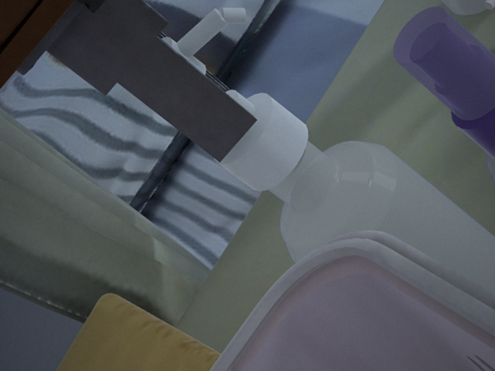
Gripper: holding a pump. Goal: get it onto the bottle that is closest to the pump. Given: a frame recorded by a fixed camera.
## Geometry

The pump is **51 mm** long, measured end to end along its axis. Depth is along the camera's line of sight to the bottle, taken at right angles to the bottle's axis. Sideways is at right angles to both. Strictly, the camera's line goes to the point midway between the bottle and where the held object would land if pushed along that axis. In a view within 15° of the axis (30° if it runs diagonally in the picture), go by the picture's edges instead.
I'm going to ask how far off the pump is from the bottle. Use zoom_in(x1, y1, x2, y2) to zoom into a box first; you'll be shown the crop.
zoom_in(210, 80, 380, 250)
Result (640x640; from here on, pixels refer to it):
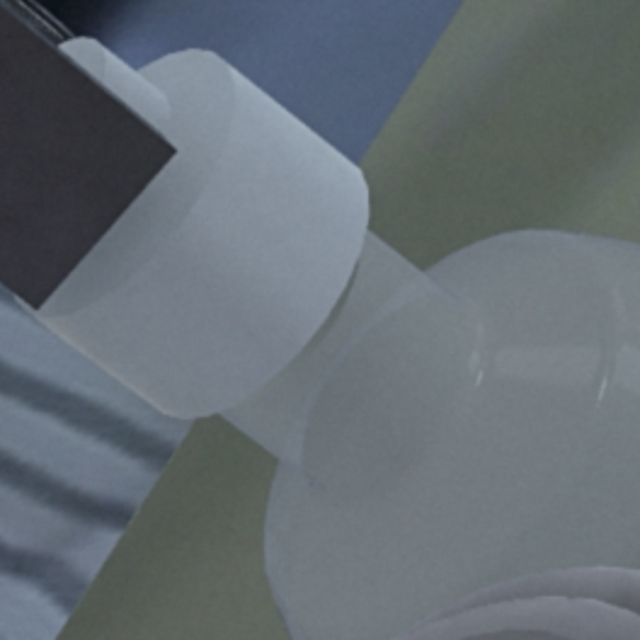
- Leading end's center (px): (258, 288)
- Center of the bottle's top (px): (387, 394)
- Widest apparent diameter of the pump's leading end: 314 px
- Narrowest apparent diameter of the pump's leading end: 153 px
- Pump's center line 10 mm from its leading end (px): (172, 217)
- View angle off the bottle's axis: 58 deg
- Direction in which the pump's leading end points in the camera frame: [0.68, 0.55, 0.48]
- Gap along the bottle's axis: 15.5 mm
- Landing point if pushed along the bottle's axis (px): (390, 389)
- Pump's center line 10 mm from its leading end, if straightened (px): (170, 221)
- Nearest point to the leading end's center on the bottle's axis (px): (254, 293)

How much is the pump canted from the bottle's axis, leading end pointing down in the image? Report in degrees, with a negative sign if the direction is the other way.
2

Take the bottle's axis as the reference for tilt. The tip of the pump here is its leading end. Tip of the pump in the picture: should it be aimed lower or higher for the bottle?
higher
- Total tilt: 2 deg
